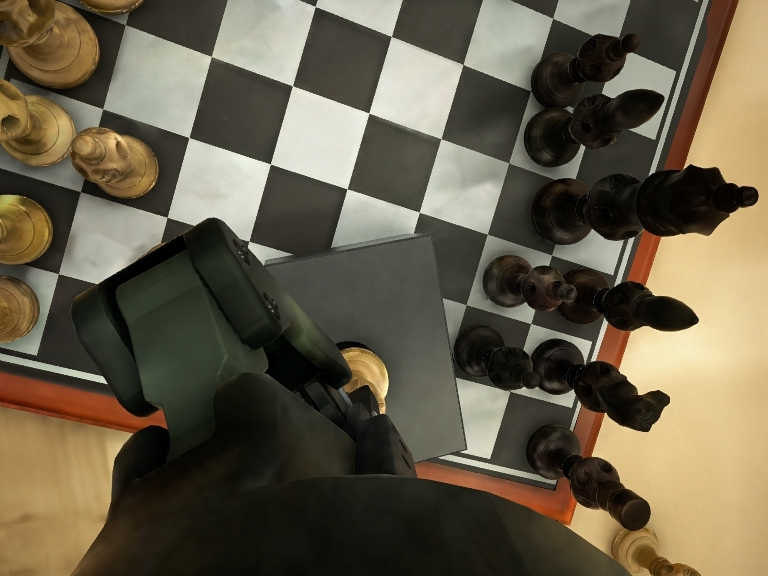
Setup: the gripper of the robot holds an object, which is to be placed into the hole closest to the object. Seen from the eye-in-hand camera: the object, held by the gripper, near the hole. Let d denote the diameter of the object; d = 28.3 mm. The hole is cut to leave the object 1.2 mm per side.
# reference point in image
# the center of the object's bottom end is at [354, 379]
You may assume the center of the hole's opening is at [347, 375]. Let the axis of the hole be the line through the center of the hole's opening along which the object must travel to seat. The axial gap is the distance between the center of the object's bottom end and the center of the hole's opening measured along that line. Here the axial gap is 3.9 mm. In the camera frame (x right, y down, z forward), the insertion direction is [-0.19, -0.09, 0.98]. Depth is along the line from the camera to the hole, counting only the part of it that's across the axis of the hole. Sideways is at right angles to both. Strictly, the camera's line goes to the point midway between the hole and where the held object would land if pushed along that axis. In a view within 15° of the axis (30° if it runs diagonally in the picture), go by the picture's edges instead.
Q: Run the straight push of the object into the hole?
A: No. Tilt the object's back end 6.2 deg right and 5.6 deg farther from the camera, pivoting on its leading end. Move the object 2.0 mm left and 1.8 mm closer to the camera. Then push it straight in.
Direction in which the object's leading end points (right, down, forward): [-0.05, -0.06, 1.00]
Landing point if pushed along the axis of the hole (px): [353, 377]
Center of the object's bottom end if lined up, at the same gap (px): [348, 378]
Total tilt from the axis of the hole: 8.4 deg
